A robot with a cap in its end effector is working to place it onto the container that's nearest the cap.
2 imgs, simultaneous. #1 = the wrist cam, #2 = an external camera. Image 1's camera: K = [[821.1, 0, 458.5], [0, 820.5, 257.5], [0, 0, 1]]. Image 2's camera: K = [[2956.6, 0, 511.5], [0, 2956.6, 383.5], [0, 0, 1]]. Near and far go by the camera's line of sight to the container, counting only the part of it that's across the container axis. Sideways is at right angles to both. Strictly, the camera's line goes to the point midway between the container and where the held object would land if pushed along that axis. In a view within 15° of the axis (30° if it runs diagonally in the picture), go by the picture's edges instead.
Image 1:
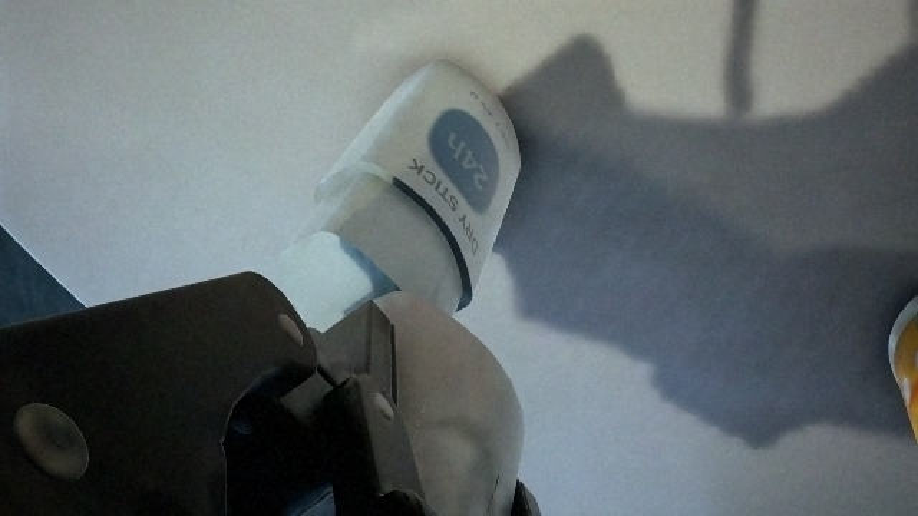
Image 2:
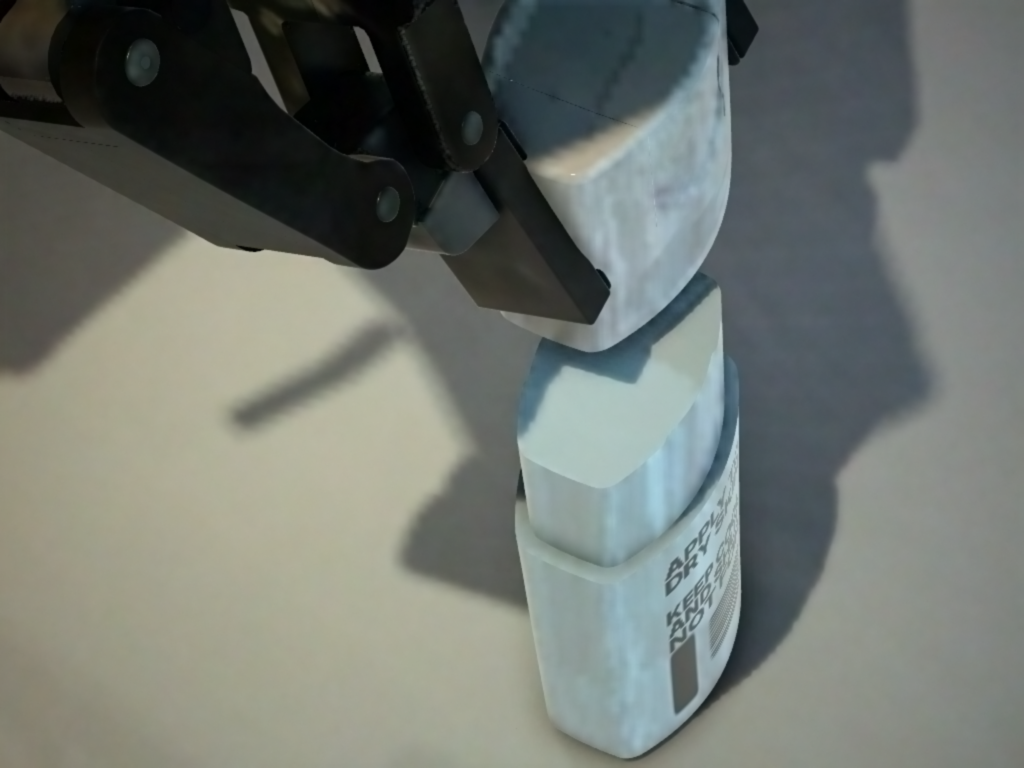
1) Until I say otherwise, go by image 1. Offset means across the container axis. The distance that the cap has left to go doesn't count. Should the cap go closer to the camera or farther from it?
Closer

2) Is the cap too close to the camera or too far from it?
Too far

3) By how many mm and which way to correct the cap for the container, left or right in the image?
20.8 mm left

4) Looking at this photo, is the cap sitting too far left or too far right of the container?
It's sitting too far right.
